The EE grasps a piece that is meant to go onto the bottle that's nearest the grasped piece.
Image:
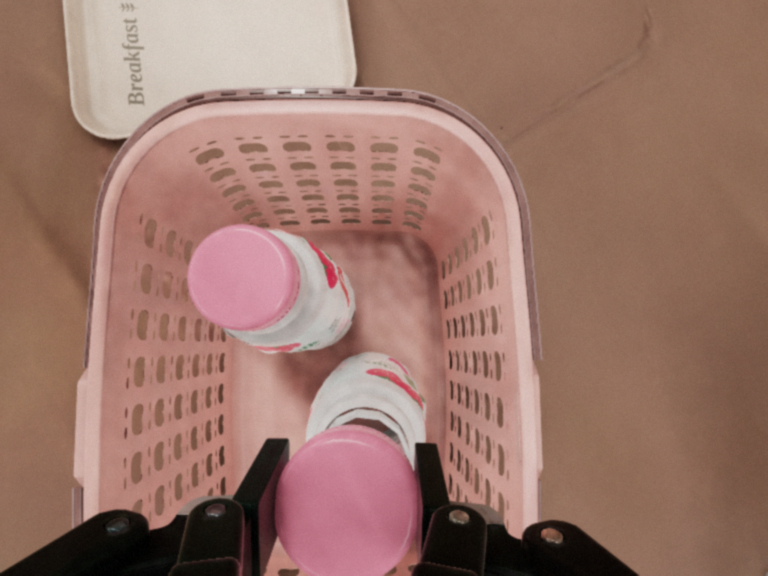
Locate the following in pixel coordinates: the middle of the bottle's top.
(363, 462)

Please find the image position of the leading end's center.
(350, 494)

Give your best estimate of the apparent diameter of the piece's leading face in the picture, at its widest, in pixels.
143

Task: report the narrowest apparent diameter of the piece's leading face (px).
134

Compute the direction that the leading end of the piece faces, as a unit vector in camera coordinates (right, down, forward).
[-0.01, 0.17, 0.99]

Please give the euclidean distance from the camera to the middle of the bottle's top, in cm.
19.5 cm

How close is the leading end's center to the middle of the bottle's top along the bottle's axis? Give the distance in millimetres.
Hard to tell from nearly end-on: about 20 to 40 mm. A side view would settle it.

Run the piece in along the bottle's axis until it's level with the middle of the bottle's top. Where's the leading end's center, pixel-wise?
(355, 467)

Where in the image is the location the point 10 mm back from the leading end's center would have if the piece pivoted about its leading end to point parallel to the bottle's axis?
(347, 505)

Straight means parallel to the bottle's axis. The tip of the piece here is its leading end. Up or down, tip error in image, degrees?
Down 4.4°

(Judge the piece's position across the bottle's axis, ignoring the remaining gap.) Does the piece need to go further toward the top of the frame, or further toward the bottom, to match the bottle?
Further toward the top

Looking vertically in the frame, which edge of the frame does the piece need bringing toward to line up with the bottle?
The top edge

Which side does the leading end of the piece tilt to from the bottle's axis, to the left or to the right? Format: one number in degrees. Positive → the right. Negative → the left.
-0.2
